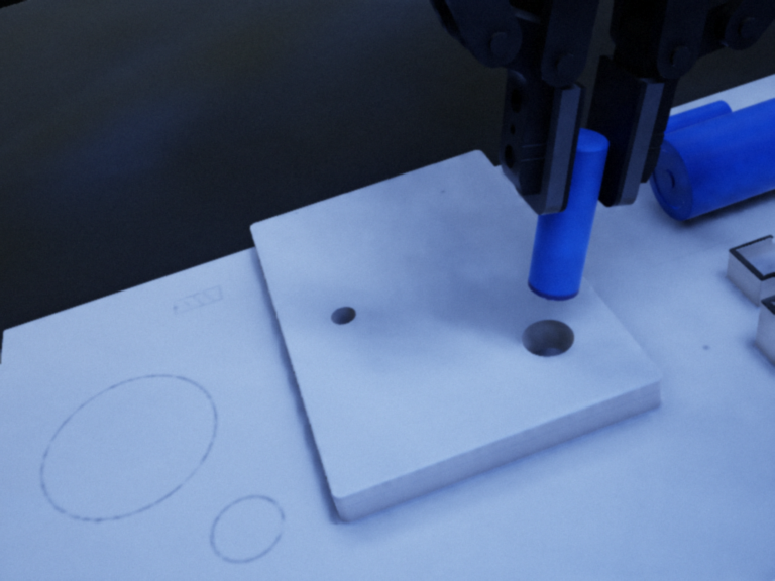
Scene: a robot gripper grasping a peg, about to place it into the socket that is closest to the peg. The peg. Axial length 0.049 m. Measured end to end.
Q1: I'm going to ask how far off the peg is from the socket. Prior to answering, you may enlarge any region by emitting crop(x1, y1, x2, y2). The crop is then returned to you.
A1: crop(370, 110, 690, 430)
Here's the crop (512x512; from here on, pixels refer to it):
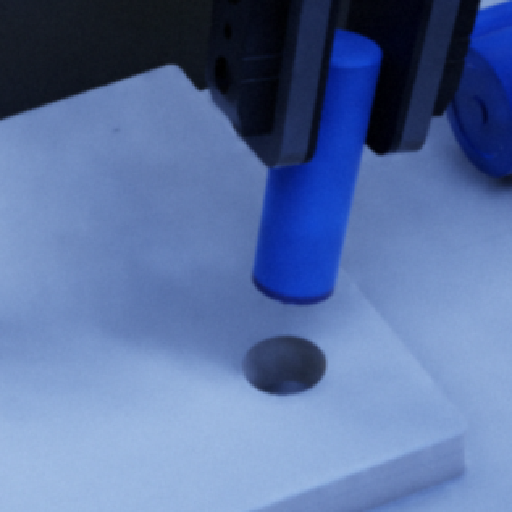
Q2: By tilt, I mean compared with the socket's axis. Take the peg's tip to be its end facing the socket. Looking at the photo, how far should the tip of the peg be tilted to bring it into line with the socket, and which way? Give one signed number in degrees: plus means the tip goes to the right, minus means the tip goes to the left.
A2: 12°
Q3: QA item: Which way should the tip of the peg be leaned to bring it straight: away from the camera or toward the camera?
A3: The tip should be leaned 9° away from the camera.
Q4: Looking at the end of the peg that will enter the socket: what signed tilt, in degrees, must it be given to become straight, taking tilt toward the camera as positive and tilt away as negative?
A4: -9°
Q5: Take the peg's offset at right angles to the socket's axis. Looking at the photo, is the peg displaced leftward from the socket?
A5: No
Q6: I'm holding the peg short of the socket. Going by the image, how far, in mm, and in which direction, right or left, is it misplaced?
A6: 2.9 mm, right
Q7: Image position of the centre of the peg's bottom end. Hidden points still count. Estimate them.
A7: (292, 283)
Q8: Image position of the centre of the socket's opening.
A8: (283, 364)
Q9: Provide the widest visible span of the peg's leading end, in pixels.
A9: 84 px
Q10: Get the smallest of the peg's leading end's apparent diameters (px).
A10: 44 px
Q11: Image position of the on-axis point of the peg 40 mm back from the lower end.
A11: (326, 94)
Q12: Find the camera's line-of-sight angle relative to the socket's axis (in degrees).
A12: 45 deg
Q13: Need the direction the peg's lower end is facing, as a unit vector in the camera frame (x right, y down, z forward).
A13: [-0.04, 0.83, 0.56]
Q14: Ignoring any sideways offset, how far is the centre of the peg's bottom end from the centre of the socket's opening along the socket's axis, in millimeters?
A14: 21.4 mm
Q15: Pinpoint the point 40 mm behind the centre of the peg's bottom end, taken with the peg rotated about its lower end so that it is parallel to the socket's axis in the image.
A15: (281, 112)
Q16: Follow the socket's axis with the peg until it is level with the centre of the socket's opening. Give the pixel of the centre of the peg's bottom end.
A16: (298, 361)
